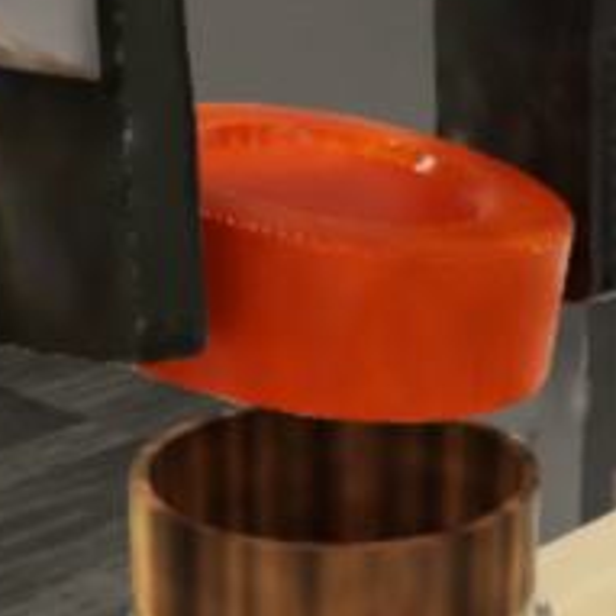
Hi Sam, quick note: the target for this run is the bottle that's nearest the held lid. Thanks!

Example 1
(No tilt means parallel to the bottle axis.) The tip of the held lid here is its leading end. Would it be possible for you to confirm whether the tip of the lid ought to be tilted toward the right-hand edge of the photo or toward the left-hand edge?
It ought to be tilted toward the right-hand edge.

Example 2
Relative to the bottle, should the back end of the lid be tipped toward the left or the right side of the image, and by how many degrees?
Toward the left side, 9 degrees

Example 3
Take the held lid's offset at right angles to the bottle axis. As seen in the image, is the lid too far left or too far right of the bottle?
Too far left

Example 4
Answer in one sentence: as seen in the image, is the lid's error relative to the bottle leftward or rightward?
Its error is leftward.

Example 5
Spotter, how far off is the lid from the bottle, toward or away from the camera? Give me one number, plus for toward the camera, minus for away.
-4.6 mm

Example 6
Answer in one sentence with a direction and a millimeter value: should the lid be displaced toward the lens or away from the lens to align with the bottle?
It should be displaced 4.6 mm toward the lens.
